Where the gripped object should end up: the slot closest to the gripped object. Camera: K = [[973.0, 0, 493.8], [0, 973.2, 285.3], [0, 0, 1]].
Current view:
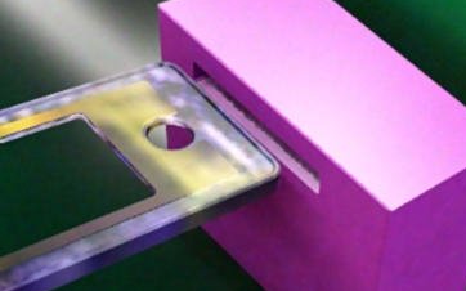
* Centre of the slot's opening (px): (254, 126)
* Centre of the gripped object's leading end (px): (227, 120)
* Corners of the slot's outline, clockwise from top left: (192, 60), (320, 174), (318, 195), (193, 82)
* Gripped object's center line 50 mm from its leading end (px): (45, 188)
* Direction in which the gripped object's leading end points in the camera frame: [0.68, -0.42, 0.60]
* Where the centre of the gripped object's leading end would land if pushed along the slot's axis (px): (244, 113)
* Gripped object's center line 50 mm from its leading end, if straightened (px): (50, 201)
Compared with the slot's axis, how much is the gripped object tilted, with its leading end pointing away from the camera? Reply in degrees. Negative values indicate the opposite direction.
1
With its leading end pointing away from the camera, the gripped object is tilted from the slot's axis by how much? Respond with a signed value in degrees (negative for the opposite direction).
1
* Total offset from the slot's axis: 4 mm
